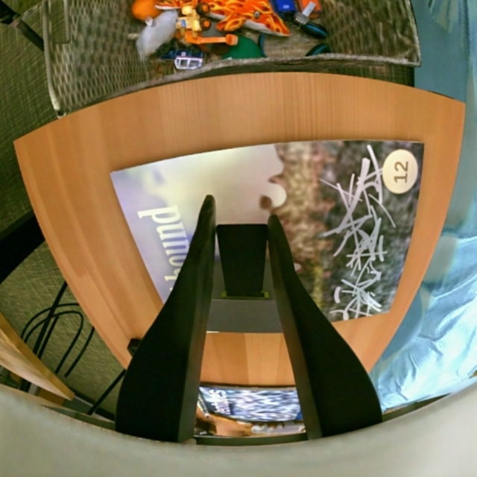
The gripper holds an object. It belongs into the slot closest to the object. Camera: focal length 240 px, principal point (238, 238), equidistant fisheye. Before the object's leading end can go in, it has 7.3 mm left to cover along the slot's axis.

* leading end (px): (244, 291)
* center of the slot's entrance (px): (245, 294)
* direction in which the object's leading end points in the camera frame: [0.04, 0.65, 0.76]
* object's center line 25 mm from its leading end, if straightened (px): (244, 263)
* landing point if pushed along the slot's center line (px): (244, 298)
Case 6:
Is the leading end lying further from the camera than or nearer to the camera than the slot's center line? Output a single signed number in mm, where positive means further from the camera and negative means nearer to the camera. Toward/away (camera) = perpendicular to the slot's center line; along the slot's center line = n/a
-3.8
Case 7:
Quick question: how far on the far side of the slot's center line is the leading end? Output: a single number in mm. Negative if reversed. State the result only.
-3.8
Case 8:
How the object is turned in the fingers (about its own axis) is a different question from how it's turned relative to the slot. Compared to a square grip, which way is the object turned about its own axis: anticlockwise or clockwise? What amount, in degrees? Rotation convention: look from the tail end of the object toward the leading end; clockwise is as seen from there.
0 deg
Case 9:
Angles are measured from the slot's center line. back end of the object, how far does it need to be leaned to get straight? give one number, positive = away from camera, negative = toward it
+18°
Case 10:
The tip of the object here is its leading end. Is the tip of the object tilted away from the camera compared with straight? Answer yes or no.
yes
